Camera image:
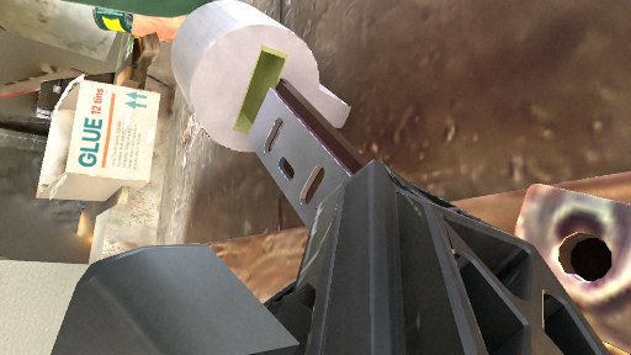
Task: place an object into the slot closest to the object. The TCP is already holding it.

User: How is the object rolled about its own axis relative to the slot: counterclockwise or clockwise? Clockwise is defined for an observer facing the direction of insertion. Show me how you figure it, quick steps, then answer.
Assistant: Across its leading end, its midline runs from [251, 140] to [281, 77]
Matched to the slot, that would run from [252, 140] to [279, 77]
So it's rolled about 2° clockwise
So: clockwise

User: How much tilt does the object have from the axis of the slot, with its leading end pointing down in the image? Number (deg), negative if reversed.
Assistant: -6

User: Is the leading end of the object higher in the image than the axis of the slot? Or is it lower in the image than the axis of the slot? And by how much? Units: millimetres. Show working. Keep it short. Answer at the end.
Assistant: Leading end at [265, 109], slot at [259, 93]
Gap along the axis ≈ 10.4 mm
Pushed straight in, it lands at [255, 98]
Its miss has a component of 4.4 px down in the image
Scale that way ≈ 2.78 px/mm
Offset = 4.4 / 2.78 = 1.6 mm
So: lower, 1.6 mm

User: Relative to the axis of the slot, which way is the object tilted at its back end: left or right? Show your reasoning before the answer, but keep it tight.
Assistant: Leading end at [265, 109]
30 mm back along its center line: [308, 161]
If it were straight, that would be at [303, 153]
The difference has a component of 5.5 px right
At about 3.49 px/mm, that's 5.5 / 3.49 = 1.6 mm
Its back end leans asin(1.6 / 30) = 3° that way, so its leading end points left
So: right

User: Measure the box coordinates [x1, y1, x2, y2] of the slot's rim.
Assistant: [234, 50, 285, 131]

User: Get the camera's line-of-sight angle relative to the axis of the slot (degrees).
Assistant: 28°

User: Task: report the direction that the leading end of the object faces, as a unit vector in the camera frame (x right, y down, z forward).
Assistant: [-0.47, -0.58, 0.67]

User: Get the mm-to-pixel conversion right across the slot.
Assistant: 2.9
